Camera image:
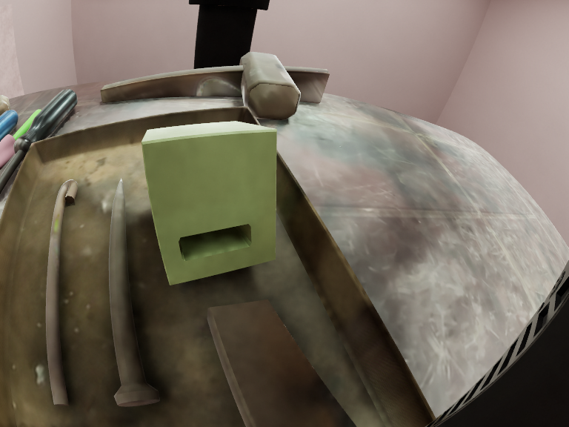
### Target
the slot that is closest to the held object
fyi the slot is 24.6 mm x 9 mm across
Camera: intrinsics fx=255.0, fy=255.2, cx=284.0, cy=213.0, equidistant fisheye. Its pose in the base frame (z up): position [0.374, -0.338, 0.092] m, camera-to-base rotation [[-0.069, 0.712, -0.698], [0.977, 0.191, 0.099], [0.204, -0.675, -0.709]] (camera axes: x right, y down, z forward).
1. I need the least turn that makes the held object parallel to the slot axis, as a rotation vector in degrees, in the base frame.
[0, -1, 2]
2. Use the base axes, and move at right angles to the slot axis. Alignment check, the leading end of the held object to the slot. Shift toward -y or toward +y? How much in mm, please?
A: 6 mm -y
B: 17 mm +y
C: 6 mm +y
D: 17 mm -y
A
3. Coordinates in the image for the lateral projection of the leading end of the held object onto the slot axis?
[226, 260]
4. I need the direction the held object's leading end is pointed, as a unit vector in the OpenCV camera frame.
[-0.43, -0.40, 0.81]
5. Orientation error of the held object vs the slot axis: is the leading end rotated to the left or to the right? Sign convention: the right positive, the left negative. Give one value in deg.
+2
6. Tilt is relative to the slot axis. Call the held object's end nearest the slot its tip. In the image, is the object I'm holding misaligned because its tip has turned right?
Yes
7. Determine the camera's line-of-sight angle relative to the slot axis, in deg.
32
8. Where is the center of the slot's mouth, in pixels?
[216, 242]
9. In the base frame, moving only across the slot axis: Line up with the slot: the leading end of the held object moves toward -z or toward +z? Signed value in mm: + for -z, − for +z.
-19
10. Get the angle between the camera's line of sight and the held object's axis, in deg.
48
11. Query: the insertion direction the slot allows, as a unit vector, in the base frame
[-0.80, -0.45, -0.41]
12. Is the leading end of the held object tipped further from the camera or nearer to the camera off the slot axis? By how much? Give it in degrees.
0 deg
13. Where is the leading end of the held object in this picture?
[238, 308]
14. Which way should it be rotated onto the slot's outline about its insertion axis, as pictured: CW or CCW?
CCW
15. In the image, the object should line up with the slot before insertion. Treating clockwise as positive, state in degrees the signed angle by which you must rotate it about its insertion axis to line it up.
-12°
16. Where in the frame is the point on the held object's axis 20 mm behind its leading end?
[259, 353]
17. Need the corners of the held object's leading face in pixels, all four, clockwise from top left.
[207, 303], [268, 297], [265, 311], [206, 318]
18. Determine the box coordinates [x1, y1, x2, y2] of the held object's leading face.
[206, 297, 268, 318]
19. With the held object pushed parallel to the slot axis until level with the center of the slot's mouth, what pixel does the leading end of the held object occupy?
[228, 288]
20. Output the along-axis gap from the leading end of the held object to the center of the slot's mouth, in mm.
11
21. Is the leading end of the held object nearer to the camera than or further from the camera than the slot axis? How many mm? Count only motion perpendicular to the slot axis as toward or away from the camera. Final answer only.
21 mm further
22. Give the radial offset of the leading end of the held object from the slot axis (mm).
21
